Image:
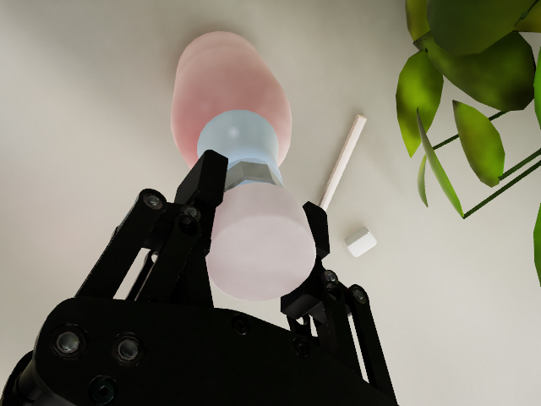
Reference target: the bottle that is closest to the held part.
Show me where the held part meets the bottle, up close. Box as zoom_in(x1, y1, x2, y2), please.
zoom_in(180, 100, 380, 300)
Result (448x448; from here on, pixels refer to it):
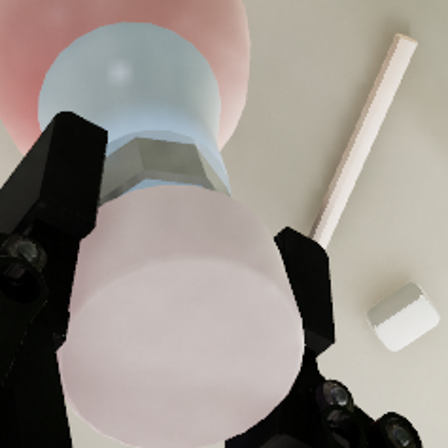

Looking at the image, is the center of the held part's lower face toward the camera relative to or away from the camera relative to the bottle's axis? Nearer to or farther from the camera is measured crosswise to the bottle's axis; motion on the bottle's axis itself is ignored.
toward

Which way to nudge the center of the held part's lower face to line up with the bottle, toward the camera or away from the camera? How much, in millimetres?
away, 5.2 mm

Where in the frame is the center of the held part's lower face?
(169, 284)

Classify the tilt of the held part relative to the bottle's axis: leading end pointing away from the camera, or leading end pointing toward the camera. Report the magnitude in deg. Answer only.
toward, 4 degrees

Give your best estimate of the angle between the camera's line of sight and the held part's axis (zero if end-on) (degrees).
35 degrees

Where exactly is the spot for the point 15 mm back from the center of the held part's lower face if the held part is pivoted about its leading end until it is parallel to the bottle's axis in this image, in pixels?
(184, 347)

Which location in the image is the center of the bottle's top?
(161, 242)

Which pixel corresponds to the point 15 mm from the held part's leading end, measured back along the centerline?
(180, 356)

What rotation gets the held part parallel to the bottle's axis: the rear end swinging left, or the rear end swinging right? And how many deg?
right, 2 degrees

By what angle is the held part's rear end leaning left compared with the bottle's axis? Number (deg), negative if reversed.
2

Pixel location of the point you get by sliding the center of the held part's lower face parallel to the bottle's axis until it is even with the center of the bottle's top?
(151, 212)

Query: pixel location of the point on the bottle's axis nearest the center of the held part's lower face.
(179, 317)

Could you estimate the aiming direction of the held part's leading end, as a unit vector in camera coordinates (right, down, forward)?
[-0.12, -0.52, 0.85]
